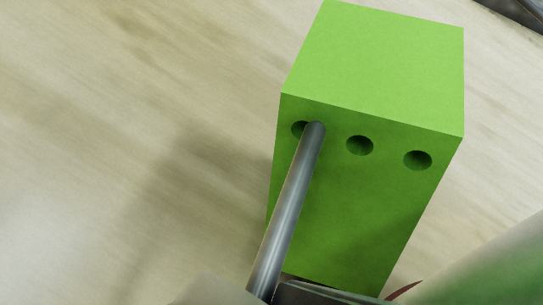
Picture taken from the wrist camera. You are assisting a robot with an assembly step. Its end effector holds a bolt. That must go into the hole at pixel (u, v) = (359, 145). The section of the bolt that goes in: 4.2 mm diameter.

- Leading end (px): (316, 126)
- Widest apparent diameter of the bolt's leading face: 22 px
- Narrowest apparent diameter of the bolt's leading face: 15 px
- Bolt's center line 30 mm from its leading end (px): (271, 257)
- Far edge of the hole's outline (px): (356, 155)
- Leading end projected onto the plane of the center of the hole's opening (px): (318, 122)
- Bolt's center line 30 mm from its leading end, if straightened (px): (273, 251)
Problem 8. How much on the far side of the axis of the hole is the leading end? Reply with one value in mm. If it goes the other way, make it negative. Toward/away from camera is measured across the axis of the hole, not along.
-3.0
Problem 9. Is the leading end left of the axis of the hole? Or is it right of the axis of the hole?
Left
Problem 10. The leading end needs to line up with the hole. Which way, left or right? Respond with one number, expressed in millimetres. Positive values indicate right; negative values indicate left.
9.2
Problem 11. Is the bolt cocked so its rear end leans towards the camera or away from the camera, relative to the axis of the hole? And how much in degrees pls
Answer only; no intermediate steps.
Away, 4 deg
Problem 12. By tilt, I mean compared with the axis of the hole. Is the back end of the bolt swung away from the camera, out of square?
Yes
